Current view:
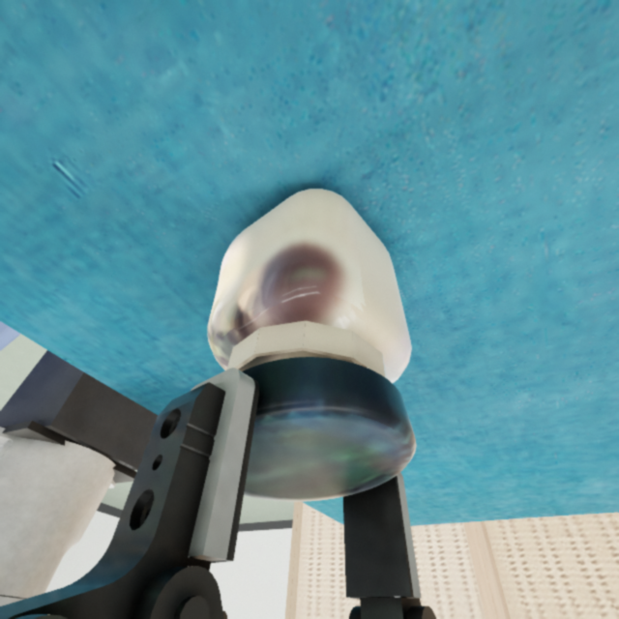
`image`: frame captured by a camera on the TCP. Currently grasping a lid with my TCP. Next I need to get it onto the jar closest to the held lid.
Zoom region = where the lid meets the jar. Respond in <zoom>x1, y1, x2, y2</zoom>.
<zoom>120, 220, 470, 570</zoom>
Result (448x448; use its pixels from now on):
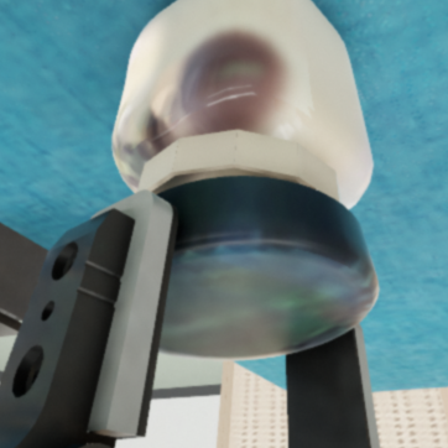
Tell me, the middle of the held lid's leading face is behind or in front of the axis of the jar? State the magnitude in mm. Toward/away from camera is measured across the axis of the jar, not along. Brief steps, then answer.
Leading end at (234, 258), jar at (238, 231)
Gap along the axis ≈ 11.0 mm
Pushed straight on, it lands at (236, 221)
Its miss has a component of 9.7 px toward the viewer
Scale that way ≈ 1.85 px/mm
Offset = 9.7 / 1.85 = 5.2 mm
Final answer: In front, 5.2 mm
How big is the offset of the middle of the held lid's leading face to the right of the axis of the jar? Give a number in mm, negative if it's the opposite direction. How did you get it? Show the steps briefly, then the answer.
Leading end at (234, 258), jar at (238, 231)
Gap along the axis ≈ 11.0 mm
Pushed straight on, it lands at (236, 221)
Its miss has a component of 1.8 px to the left
Scale that way ≈ 3.54 px/mm
Offset = 1.8 / 3.54 = 0.5 mm
Final answer: -0.5
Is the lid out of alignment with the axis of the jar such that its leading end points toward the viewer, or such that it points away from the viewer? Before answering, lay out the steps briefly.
Leading end at (234, 258)
10 mm back along its center line: (234, 296)
If it were straight, that would be at (231, 297)
The difference has a component of 0.8 px toward the viewer
At about 1.66 px/mm, that's 0.8 / 1.66 = 0.5 mm
Its tail end leans asin(0.5 / 10) = 3° that way, so its leading end points away from the viewer
Final answer: Away
